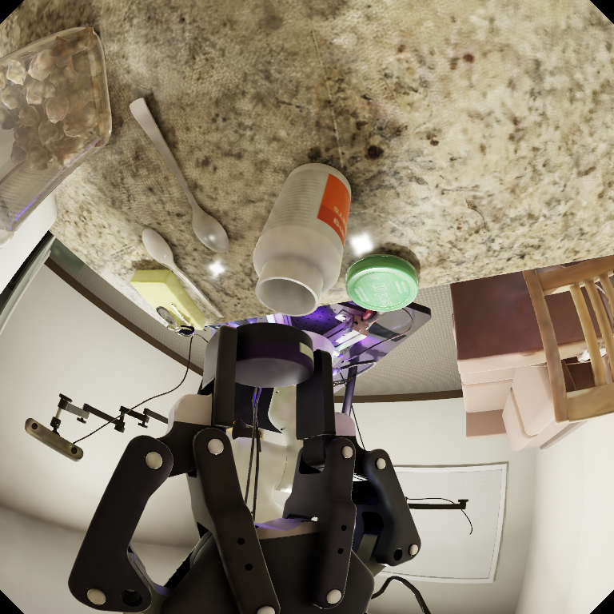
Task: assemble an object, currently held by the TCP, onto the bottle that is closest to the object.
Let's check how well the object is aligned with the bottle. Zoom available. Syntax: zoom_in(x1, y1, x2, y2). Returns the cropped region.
zoom_in(180, 220, 400, 440)
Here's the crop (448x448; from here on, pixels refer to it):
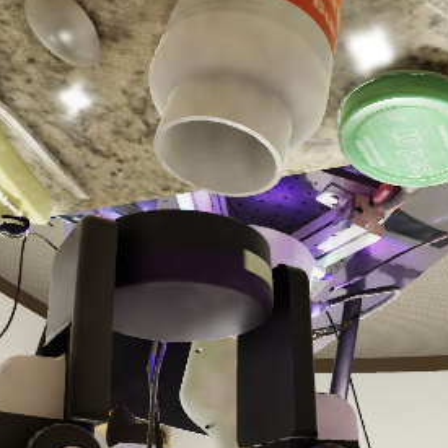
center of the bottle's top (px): (217, 159)
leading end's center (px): (178, 253)
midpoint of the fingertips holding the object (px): (185, 257)
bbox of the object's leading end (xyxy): [87, 207, 270, 288]
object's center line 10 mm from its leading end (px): (177, 296)
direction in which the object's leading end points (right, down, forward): [-0.04, -0.84, 0.55]
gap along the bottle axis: 3.1 cm
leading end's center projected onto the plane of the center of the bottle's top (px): (211, 140)
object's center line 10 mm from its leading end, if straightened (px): (167, 295)
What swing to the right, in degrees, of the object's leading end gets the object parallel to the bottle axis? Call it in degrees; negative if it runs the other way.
+13
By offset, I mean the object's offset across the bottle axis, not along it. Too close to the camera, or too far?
Too close.
